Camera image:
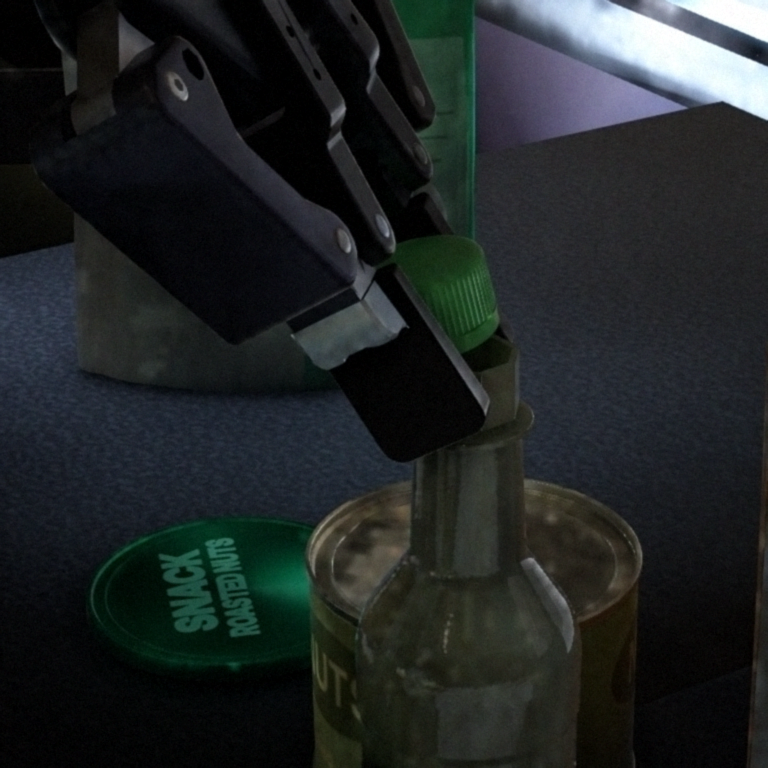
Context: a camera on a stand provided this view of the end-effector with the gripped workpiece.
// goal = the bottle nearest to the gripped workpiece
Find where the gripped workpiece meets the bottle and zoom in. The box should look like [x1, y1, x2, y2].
[300, 190, 600, 490]
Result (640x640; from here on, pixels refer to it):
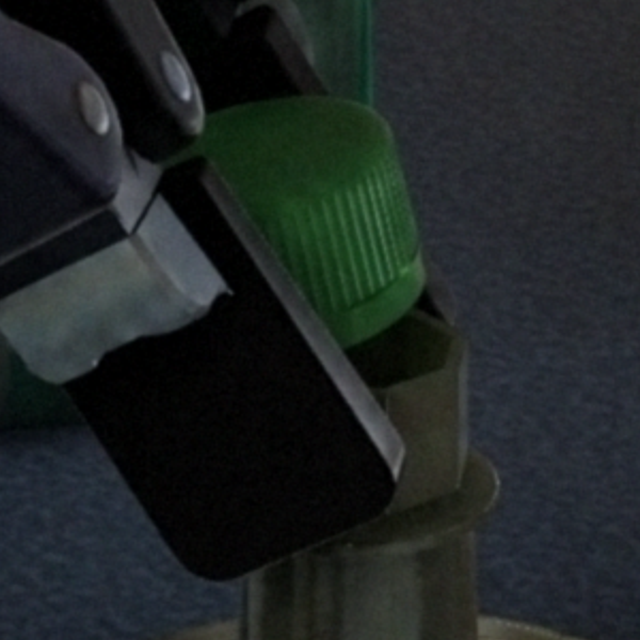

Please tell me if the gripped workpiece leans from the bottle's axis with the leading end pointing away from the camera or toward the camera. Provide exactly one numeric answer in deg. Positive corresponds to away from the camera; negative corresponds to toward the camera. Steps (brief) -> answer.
If it were straight, the gripped workpiece would be seen about 66° from end-on
It's seen about 66° from end-on
Its upper end leans 66 - 66 = 0°
Answer: 0

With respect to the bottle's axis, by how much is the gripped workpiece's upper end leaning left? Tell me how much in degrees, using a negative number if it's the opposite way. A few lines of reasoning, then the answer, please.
Leading end at [286, 306]
10 mm back along its center line: [262, 208]
If it were straight, that would be at [285, 205]
The difference has a component of 23.0 px left
At about 10.98 px/mm, that's 23.0 / 10.98 = 2.1 mm
Its upper end leans asin(2.1 / 10) = 12° that way, so its leading end points right
Answer: 12

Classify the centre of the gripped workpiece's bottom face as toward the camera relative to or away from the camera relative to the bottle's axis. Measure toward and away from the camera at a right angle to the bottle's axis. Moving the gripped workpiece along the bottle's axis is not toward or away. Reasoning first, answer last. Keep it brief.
Leading end at [286, 306], bottle at [357, 347]
Gap along the axis ≈ 3.4 mm
Pushed straight on, it lands at [287, 339]
Its miss has a component of 8.5 px away from the camera
Scale that way ≈ 4.52 px/mm
Offset = 8.5 / 4.52 = 1.9 mm
Answer: away
